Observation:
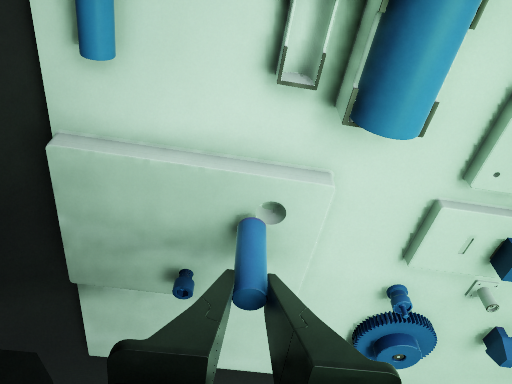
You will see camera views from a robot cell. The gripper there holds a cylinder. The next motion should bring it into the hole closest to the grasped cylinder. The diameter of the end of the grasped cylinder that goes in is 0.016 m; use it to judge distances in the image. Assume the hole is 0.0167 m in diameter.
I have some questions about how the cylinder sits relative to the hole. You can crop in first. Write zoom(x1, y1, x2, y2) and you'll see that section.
zoom(170, 130, 340, 300)
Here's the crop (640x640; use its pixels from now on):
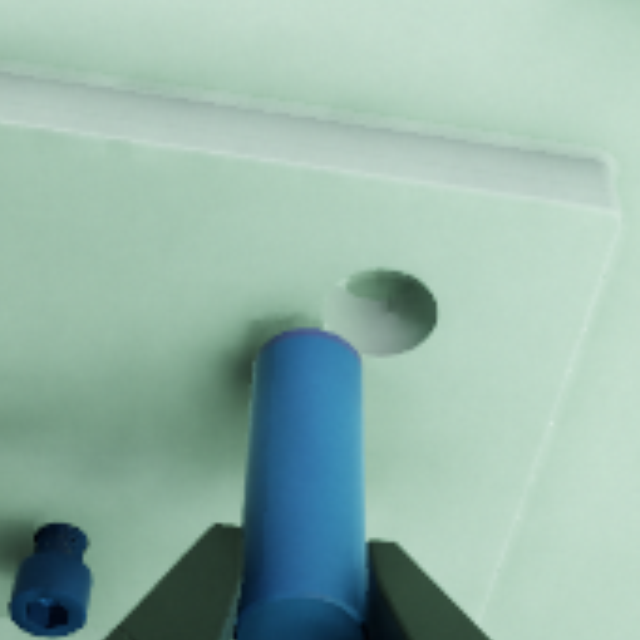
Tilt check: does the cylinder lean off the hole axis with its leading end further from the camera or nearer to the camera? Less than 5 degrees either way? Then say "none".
none
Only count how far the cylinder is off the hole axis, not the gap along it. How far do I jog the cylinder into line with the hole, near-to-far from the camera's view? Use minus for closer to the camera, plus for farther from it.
-4.1 mm
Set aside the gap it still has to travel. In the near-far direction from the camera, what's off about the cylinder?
It's too far from the camera.
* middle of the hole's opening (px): [380, 314]
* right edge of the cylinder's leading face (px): [363, 368]
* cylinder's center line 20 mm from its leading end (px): [305, 465]
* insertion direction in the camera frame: [0.01, -0.60, 0.80]
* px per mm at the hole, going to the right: 6.7
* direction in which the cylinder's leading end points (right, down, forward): [0.01, -0.58, 0.82]
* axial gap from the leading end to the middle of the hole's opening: 7.4 mm
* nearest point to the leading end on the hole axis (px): [381, 347]
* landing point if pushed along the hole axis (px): [309, 335]
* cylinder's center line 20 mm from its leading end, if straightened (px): [304, 467]
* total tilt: 1 degree
